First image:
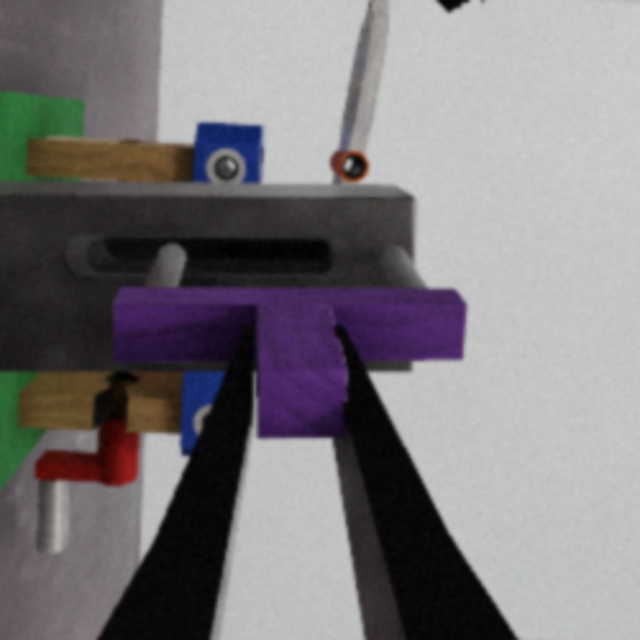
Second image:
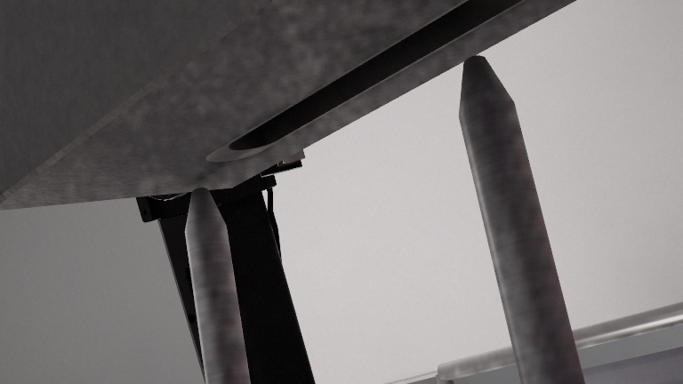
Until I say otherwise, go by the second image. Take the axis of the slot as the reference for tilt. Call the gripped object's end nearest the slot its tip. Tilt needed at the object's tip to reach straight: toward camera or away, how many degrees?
Toward, 5°
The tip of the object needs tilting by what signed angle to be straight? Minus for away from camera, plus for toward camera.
+5°
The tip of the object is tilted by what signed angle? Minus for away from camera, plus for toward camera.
-5°
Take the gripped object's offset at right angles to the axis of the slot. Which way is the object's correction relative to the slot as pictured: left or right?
Right
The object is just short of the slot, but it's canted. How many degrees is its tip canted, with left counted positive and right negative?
-7°
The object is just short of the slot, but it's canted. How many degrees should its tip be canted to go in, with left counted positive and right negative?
+7°
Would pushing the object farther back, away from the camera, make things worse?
Yes
